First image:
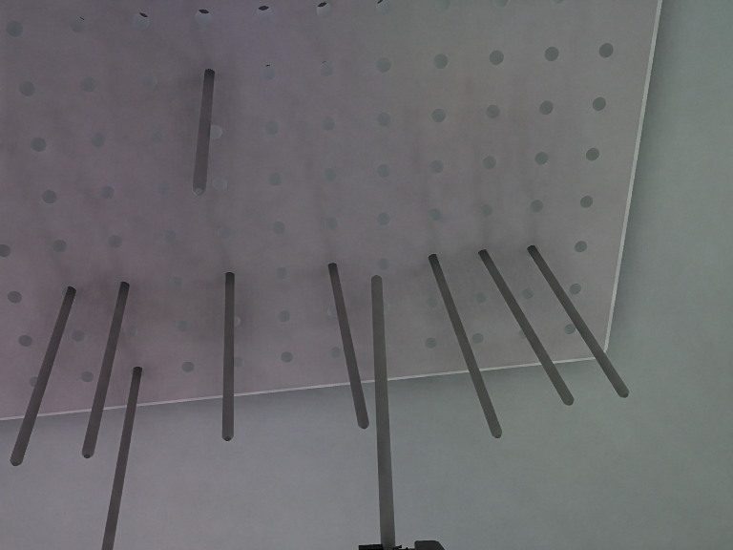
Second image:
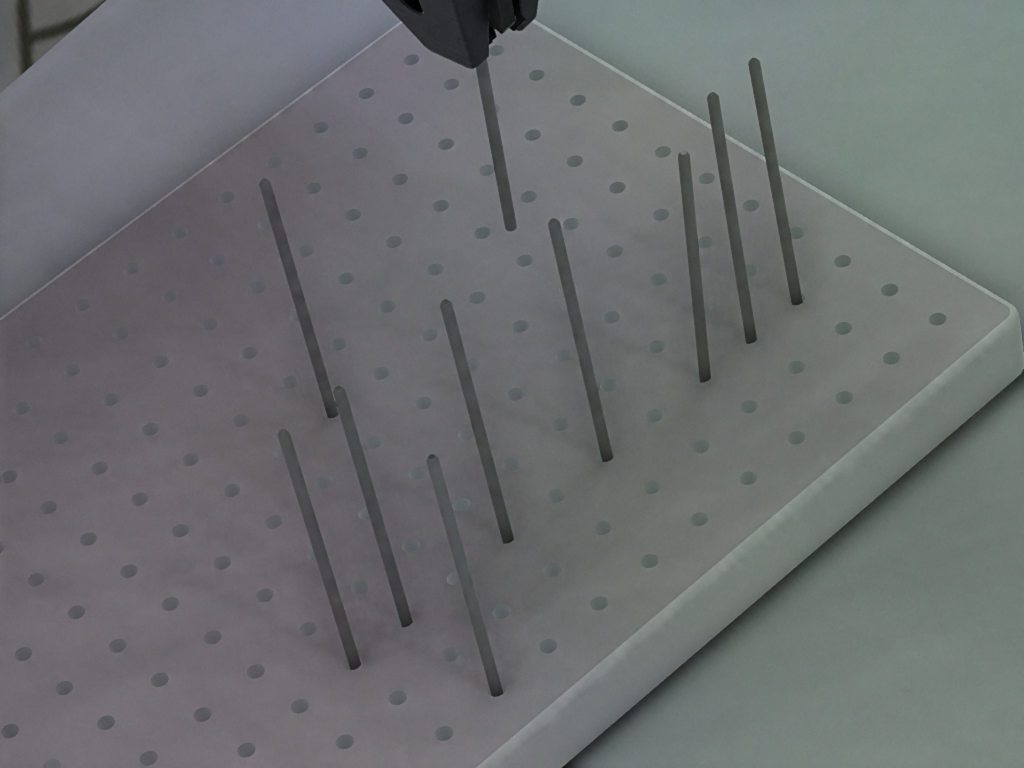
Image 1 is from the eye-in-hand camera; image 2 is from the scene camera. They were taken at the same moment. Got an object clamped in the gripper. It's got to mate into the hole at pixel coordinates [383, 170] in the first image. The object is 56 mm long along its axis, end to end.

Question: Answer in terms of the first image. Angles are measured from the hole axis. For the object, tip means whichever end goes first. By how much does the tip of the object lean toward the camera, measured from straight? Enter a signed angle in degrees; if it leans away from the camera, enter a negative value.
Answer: 11°
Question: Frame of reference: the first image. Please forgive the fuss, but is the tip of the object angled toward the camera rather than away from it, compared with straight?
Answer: Yes
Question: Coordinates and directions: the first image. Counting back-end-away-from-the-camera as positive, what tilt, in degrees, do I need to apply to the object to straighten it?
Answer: -11 degrees
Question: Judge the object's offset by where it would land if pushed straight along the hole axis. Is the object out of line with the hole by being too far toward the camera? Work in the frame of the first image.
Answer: No
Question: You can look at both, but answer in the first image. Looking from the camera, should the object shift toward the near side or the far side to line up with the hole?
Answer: Near side
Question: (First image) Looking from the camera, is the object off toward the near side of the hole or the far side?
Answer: Far side
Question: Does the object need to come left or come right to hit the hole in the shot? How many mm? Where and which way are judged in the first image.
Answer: Right, 6.7 mm
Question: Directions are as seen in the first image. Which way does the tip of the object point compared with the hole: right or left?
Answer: Right
